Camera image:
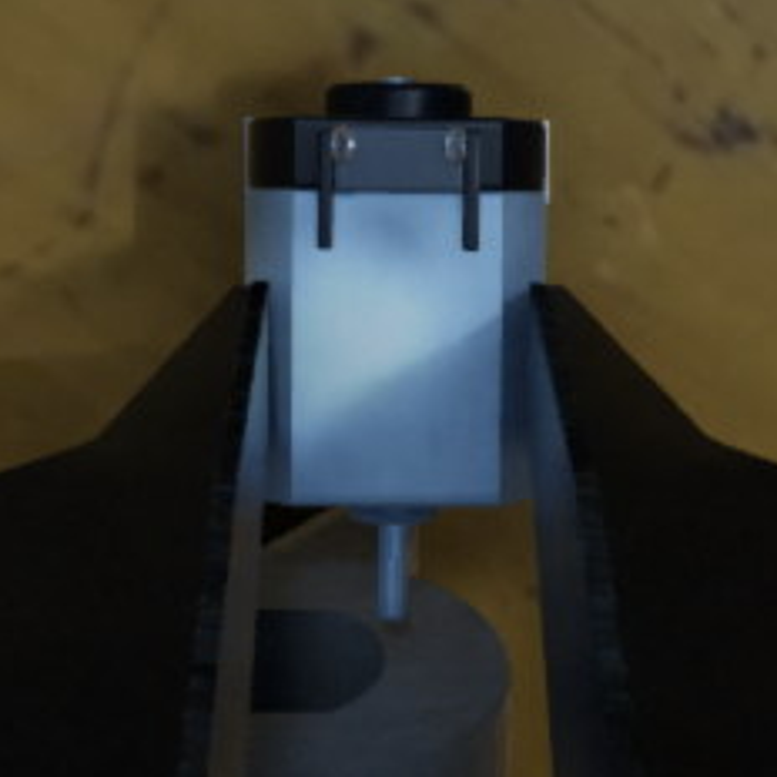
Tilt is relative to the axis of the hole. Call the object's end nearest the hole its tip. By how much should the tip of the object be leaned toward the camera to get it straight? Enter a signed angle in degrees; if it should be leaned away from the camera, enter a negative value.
-14°
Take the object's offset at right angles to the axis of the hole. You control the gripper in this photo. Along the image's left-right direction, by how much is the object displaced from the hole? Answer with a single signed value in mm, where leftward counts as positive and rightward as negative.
-11 mm
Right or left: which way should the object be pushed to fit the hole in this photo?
It should be pushed to the left.
